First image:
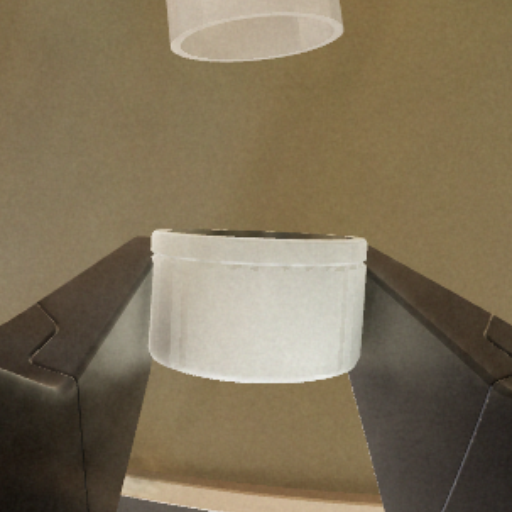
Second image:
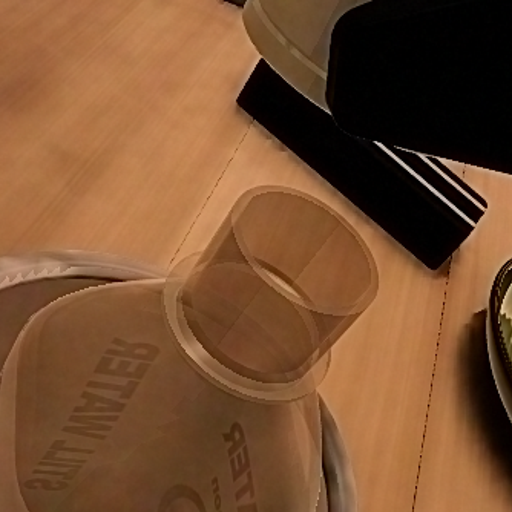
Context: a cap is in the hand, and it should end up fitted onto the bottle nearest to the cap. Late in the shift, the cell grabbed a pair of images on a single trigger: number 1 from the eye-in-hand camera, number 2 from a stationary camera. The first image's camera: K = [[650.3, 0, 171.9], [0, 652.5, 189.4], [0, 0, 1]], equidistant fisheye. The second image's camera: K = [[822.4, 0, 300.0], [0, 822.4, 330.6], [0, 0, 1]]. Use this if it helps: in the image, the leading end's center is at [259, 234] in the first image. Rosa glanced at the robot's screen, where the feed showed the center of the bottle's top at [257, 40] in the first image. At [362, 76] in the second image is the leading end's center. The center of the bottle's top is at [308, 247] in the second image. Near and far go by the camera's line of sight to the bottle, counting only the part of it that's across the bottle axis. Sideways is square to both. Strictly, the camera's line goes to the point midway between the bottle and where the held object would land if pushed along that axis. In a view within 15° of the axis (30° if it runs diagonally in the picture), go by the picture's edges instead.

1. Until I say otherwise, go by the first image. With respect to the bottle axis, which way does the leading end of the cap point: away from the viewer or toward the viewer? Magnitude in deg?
toward, 0.6 degrees

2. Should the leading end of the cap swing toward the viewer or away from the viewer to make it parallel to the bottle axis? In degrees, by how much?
away, 0.6 degrees

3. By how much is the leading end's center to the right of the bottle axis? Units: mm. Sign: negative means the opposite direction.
-2.5

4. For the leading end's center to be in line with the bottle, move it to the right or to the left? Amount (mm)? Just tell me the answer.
right, 2.5 mm

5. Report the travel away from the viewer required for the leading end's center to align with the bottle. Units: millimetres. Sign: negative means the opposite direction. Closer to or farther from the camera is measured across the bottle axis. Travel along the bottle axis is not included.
-8.0

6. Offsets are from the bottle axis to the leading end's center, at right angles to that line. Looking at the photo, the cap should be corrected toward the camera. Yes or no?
Yes

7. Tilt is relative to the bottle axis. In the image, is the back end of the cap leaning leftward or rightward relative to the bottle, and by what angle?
Leftward, 7.3°

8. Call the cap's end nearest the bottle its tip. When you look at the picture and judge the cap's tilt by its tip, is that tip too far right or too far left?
The tip is too far right.

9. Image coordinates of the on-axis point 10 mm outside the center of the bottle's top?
[265, 109]

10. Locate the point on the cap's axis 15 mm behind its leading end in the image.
[254, 332]

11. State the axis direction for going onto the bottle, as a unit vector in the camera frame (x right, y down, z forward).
[-0.08, -1.00, 0.05]

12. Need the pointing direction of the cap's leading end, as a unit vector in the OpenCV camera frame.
[0.04, -1.00, 0.03]

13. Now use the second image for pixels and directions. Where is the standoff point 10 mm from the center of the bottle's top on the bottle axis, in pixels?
[344, 200]

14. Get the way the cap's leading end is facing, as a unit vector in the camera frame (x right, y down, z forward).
[-0.45, 0.68, 0.58]

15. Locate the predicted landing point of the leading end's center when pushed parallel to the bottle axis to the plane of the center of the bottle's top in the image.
[257, 226]

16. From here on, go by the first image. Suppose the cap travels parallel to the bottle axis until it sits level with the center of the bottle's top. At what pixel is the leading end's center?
[242, 55]
